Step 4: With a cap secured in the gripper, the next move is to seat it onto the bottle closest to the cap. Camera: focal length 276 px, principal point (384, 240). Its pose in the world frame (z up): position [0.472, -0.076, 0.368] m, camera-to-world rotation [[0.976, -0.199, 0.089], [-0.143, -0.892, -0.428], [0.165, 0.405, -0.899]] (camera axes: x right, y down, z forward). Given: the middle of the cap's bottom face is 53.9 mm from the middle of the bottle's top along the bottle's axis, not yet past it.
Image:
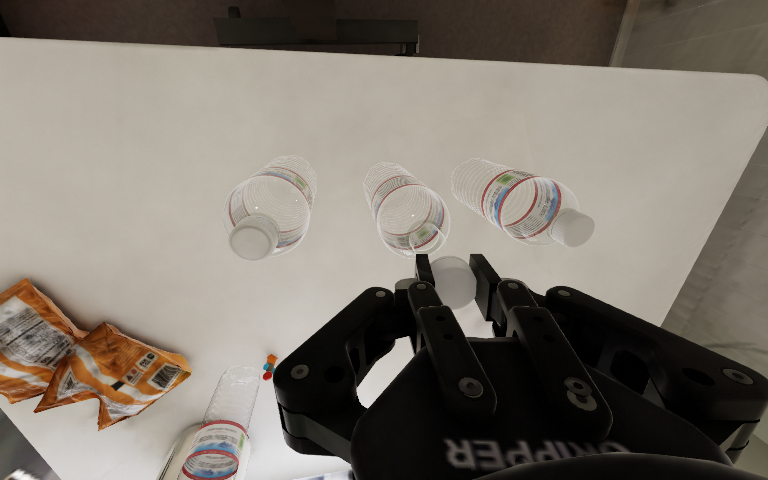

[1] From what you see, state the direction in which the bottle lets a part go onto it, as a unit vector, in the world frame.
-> [0.00, 0.00, -1.00]
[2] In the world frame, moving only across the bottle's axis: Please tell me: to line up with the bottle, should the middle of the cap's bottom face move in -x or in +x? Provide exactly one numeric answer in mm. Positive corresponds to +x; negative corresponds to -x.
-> +2.4
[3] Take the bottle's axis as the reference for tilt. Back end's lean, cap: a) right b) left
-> b
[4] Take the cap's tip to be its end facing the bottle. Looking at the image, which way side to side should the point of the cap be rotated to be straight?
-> Left
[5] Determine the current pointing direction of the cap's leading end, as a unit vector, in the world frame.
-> [0.19, -0.11, -0.98]
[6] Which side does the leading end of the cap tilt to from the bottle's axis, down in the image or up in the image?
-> down
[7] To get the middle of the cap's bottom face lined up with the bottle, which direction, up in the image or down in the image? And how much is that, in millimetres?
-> 1.9 mm up
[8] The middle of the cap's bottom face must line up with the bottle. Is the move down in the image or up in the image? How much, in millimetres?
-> 1.9 mm up
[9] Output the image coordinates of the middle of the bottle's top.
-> (424, 238)
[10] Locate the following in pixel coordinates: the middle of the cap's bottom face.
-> (447, 277)
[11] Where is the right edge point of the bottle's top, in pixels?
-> (443, 236)
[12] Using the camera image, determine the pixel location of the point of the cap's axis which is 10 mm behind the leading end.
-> (451, 285)
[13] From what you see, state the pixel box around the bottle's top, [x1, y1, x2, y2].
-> [405, 220, 443, 255]
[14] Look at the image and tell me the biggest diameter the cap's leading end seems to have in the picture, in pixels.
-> 48
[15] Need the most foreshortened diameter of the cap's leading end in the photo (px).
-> 41
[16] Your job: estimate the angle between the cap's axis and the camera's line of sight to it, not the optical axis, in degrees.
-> 29
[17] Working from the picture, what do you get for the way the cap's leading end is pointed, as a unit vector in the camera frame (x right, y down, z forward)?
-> [0.04, -0.33, 0.94]
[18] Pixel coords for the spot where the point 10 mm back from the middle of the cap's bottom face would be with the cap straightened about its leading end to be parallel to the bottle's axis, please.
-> (454, 286)
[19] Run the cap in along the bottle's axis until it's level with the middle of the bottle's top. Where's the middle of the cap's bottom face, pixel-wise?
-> (421, 240)
